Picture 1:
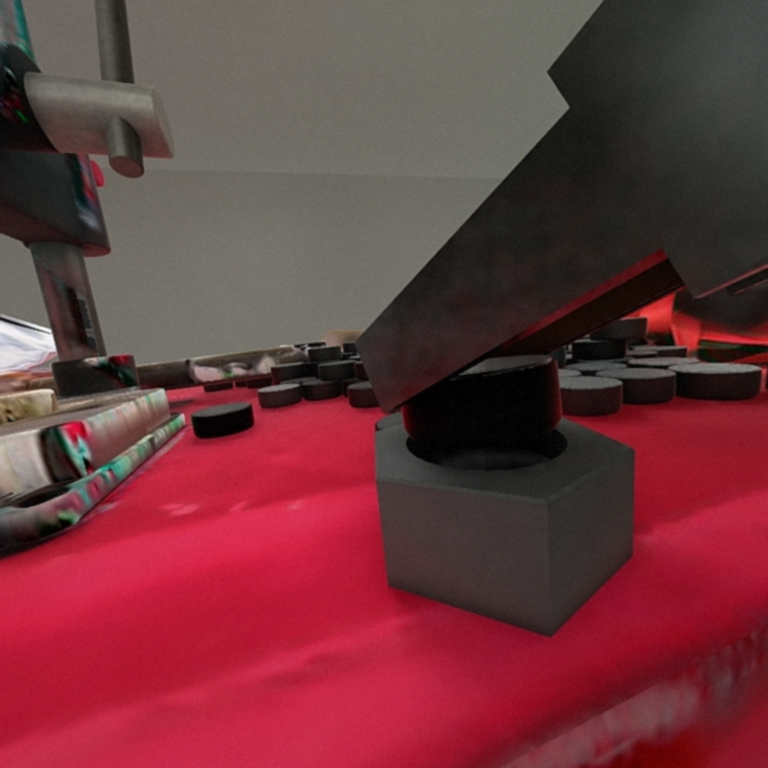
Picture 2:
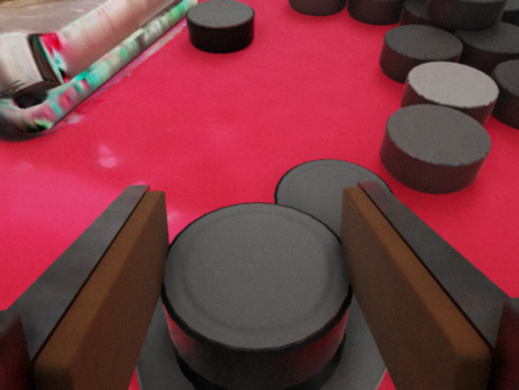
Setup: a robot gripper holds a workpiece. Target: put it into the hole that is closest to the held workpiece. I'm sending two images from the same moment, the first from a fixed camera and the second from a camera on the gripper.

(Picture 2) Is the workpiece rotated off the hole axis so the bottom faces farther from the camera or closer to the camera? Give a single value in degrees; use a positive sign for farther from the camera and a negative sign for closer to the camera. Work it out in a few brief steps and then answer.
Bottom at (257, 310)
10 mm back along its center line: (256, 278)
If it were straight, that would be at (257, 282)
The difference has a component of 3.5 px farther from the camera
At about 4.61 px/mm, that's 3.5 / 4.61 = 0.8 mm
Its tail end leans asin(0.8 / 10) = 5° that way, so its bottom points closer to the camera
Answer: -5
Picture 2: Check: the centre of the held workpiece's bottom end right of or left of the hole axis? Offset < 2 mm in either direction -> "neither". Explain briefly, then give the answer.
Bottom at (257, 310), hole at (258, 319)
Gap along the axis ≈ 3.2 mm
Pushed straight in, it lands at (257, 318)
Its miss has a component of 1.0 px left
Scale that way ≈ 4.9 px/mm
Offset = 1.0 / 4.9 = 0.2 mm
Answer: neither
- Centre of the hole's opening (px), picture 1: (480, 437)
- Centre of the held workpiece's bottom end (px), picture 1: (479, 424)
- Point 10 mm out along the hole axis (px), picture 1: (478, 396)
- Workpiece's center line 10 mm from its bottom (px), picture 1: (473, 383)
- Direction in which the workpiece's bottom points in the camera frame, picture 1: [0.16, 0.98, 0.10]
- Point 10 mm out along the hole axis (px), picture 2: (258, 292)
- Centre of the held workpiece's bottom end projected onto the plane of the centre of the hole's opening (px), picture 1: (479, 437)
